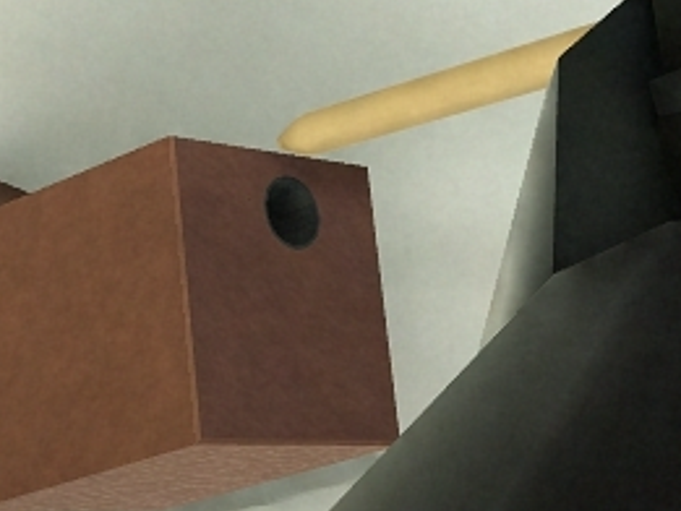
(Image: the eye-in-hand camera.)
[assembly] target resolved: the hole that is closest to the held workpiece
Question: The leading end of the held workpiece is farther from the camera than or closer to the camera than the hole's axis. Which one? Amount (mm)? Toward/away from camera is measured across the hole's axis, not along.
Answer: closer, 3.3 mm

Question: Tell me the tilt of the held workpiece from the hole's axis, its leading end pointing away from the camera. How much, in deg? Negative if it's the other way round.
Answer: 4

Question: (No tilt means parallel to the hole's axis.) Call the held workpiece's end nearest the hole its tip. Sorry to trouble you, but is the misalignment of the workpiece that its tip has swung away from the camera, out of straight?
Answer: Yes

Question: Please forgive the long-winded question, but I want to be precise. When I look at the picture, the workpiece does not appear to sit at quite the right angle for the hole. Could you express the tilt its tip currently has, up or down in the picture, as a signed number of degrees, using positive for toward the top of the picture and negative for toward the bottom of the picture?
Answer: +4°

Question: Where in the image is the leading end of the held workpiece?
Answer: [282, 142]

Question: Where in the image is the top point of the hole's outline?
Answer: [280, 180]

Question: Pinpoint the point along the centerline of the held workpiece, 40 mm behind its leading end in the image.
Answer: [510, 74]

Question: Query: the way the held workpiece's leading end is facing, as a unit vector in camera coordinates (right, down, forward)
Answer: [-0.77, 0.24, 0.60]

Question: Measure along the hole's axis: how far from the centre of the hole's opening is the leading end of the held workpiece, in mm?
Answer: 5.8 mm

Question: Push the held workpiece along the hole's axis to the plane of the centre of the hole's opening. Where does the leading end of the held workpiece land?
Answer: [251, 154]
